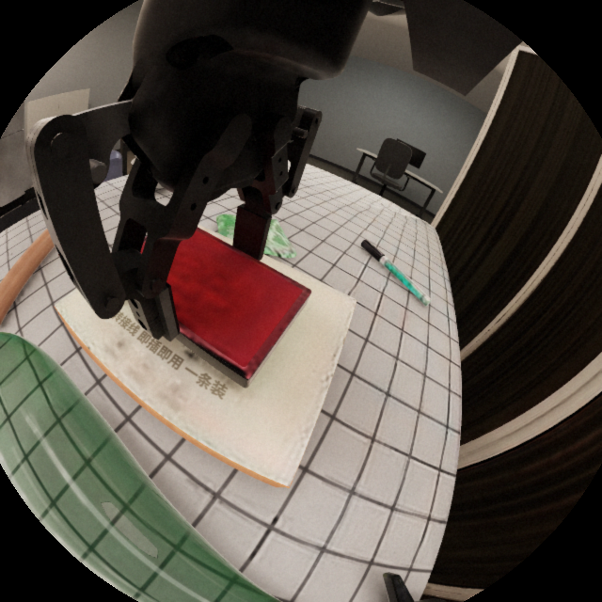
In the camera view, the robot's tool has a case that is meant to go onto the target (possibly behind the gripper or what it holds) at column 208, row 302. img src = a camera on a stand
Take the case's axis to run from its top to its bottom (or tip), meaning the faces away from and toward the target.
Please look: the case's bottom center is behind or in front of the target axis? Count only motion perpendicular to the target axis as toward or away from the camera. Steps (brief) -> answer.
Bottom at (201, 290), target at (208, 302)
Gap along the axis ≈ 18.9 mm
Pushed straight on, it lands at (201, 310)
Its miss has a component of 7.6 px toward the viewer
Scale that way ≈ 1.05 px/mm
Offset = 7.6 / 1.05 = 7.2 mm
Answer: in front
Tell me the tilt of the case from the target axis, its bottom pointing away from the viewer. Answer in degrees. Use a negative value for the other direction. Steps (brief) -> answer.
If it were straight, the case would be seen about 46° from end-on
It's seen about 42° from end-on
Its top leans 46 - 42 = 4° toward the viewer, so its bottom points away from the viewer
Answer: 4
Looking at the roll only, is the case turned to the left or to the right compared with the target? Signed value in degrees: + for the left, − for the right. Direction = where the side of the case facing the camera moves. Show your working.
Across its bottom, its midline runs from (160, 327) to (235, 262)
Matched to the target, that would run from (163, 329) to (232, 261)
So it's rolled about 4° to the left
Answer: 4
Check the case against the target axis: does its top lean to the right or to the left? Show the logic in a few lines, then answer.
Bottom at (201, 290)
10 mm back along its center line: (200, 279)
If it were straight, that would be at (201, 278)
The difference has a component of 0.6 px to the left
At about 1.59 px/mm, that's 0.6 / 1.59 = 0.4 mm
Its top leans asin(0.4 / 10) = 2° that way, so its bottom points to the right
Answer: left
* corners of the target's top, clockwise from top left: (53, 305), (186, 218), (357, 299), (291, 489)
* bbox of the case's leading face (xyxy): [108, 231, 307, 390]
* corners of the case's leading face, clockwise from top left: (108, 278), (181, 231), (307, 303), (245, 390)
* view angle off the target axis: 43 degrees
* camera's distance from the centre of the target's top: 17.4 cm
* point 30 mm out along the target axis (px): (209, 270)
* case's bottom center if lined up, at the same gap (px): (209, 282)
